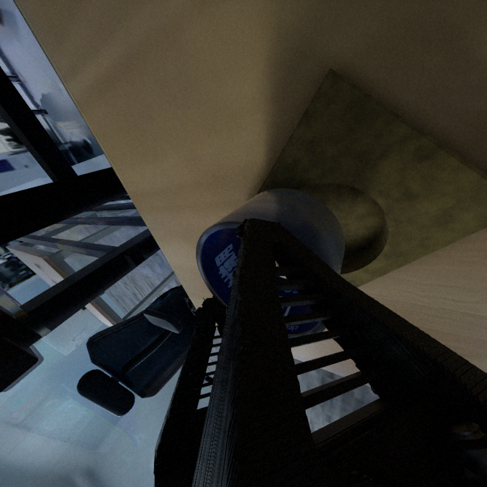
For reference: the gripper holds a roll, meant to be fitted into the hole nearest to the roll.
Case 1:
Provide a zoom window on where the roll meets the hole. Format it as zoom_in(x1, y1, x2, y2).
zoom_in(180, 90, 470, 380)
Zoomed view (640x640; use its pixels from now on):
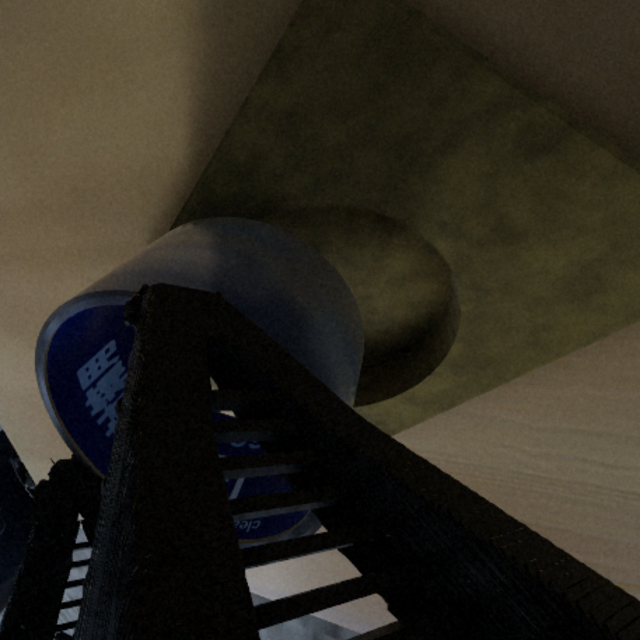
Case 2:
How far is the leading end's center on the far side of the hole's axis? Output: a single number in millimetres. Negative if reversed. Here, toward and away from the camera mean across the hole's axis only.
3.5
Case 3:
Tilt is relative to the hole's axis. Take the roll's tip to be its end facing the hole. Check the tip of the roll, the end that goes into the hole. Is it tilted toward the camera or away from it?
Away from it
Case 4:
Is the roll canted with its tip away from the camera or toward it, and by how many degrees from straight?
Tip away from the camera, 2°
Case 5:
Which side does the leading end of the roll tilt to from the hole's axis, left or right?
right
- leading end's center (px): (229, 335)
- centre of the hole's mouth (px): (311, 321)
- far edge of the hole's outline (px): (277, 398)
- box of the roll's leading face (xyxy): [129, 216, 363, 426]
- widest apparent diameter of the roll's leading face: 245 px
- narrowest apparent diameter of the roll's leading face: 197 px
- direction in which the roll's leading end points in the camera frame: [0.51, -0.51, 0.70]
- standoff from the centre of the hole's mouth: 18.6 mm
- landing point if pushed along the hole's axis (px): (241, 308)
